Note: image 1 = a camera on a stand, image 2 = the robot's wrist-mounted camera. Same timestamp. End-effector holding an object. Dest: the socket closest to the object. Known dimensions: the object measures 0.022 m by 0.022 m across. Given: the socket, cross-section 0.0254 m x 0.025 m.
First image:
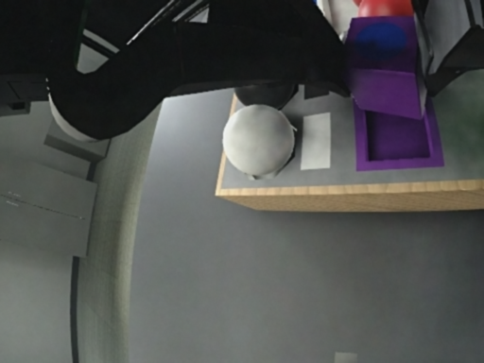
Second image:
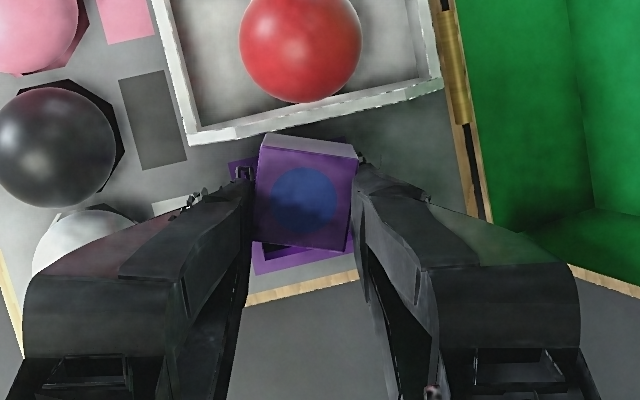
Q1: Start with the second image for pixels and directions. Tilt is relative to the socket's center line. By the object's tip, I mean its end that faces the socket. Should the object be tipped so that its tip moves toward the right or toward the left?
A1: Its tip should move toward the left.
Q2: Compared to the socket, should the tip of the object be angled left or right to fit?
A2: Left.
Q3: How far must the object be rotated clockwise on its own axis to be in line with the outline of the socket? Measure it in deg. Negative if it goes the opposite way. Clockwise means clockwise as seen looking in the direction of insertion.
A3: -20
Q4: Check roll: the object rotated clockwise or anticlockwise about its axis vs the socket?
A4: Clockwise
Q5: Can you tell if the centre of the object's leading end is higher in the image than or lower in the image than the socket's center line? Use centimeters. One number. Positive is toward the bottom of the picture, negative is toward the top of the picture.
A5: -0.89
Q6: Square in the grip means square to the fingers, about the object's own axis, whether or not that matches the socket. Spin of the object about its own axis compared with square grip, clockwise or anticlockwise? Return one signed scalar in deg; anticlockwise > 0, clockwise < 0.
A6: -10
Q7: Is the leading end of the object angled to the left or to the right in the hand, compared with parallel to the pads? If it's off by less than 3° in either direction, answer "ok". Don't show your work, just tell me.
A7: ok
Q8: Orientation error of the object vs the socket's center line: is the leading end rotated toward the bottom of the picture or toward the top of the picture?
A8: Up
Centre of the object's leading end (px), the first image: (395, 86)
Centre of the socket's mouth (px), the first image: (396, 126)
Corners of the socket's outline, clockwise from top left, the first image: (361, 102), (422, 95), (433, 157), (364, 161)
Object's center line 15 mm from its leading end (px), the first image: (386, 57)
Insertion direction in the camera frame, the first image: [0.60, 0.28, 0.75]
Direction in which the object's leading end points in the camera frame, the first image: [0.67, 0.26, 0.70]
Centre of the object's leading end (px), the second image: (303, 181)
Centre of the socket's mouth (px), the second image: (299, 207)
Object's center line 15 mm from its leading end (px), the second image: (303, 193)
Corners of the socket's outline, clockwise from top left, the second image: (243, 172), (336, 152), (353, 240), (263, 260)
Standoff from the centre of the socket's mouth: 1.17 cm
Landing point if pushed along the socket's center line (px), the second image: (300, 174)
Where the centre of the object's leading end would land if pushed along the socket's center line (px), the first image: (398, 106)
